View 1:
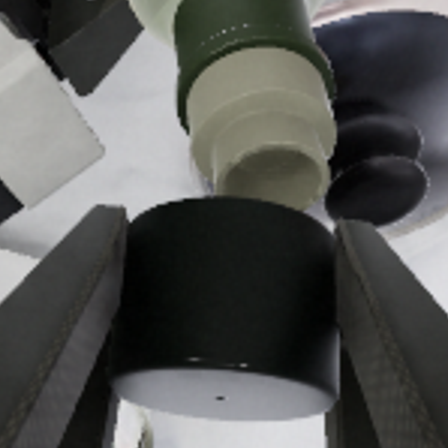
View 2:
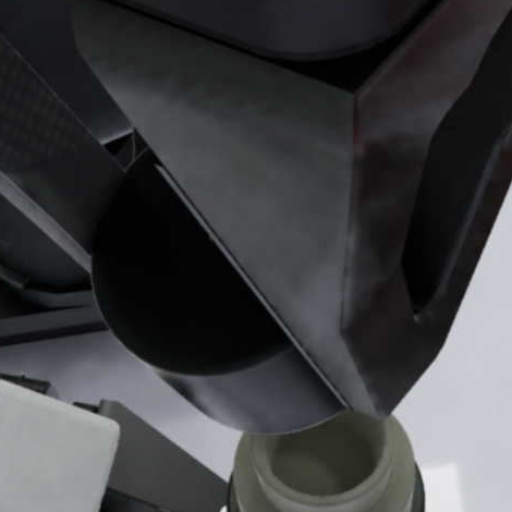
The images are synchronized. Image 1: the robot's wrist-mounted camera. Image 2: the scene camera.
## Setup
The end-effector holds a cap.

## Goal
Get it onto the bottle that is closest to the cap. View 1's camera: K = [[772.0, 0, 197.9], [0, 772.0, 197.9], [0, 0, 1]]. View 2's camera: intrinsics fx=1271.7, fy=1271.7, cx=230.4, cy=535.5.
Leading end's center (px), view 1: (230, 244)
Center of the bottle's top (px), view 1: (273, 185)
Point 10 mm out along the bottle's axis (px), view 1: (283, 233)
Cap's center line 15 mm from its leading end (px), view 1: (224, 346)
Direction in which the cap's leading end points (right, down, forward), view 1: [0.08, -0.89, 0.46]
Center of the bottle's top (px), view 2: (323, 438)
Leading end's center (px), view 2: (282, 316)
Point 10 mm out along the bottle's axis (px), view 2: (322, 403)
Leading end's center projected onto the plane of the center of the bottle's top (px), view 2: (286, 375)
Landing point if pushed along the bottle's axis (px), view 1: (218, 167)
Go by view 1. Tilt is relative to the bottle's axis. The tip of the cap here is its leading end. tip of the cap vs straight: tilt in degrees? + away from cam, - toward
-13°
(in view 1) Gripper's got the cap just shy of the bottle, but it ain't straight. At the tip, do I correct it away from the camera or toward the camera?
Away
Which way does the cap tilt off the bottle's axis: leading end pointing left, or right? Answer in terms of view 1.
Right
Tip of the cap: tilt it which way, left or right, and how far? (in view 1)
12° to the left
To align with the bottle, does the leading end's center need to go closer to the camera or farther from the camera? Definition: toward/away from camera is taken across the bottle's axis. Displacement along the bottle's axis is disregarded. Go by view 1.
Farther
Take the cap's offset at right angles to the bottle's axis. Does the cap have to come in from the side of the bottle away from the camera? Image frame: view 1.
No
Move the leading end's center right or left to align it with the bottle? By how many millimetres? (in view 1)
8.0 mm right
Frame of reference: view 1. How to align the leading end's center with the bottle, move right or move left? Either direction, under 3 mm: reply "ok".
Right
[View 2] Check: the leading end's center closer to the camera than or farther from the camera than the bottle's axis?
Farther
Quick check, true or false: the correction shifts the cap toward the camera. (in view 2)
True
